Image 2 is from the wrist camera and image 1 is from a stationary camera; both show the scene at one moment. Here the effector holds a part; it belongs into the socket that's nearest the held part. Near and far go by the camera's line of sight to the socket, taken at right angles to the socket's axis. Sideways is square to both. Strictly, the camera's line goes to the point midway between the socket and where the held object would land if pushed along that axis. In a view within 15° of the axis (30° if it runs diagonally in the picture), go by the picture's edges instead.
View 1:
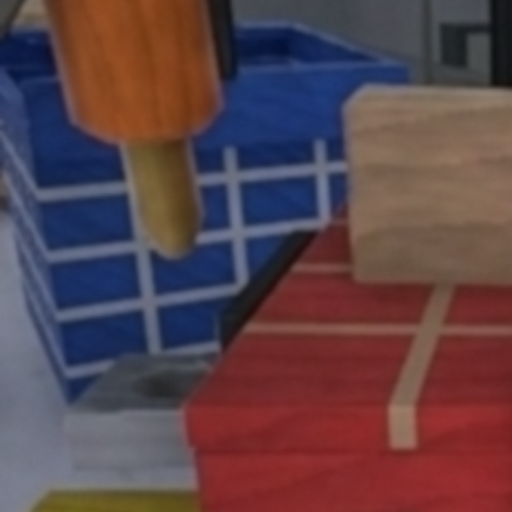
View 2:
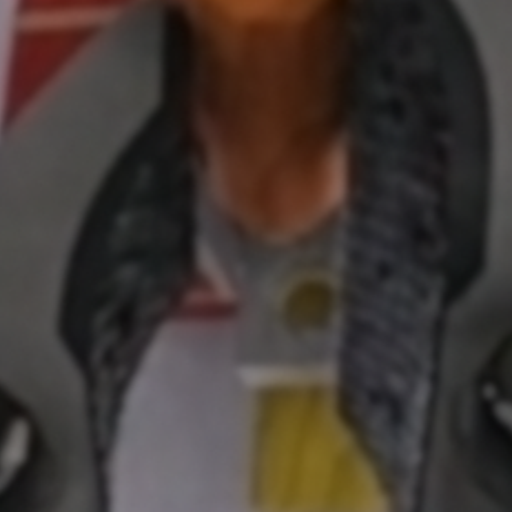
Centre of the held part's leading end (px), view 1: [177, 252]
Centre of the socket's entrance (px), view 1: [176, 381]
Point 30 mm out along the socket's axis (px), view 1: [144, 120]
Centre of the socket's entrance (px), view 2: [305, 292]
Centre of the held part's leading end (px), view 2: [280, 229]
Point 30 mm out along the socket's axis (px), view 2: [258, 191]
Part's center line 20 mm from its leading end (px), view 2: [278, 155]
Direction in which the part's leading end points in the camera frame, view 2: [-0.02, 0.48, 0.88]
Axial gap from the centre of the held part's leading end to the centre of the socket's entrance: 15.4 mm
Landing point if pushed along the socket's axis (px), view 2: [303, 278]
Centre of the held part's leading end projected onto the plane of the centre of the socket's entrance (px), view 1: [192, 380]
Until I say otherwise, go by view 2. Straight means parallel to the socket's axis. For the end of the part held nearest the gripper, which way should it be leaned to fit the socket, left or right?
left
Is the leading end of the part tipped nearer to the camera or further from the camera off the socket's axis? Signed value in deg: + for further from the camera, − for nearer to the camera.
5
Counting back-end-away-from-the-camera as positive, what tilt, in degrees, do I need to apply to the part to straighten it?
5 degrees
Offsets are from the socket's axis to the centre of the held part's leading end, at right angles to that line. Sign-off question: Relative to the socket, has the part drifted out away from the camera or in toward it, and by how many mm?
Out away from the camera, 1.6 mm
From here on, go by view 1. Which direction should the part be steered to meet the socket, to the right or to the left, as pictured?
It should be steered to the left.
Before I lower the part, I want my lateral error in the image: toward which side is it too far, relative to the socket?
The right.
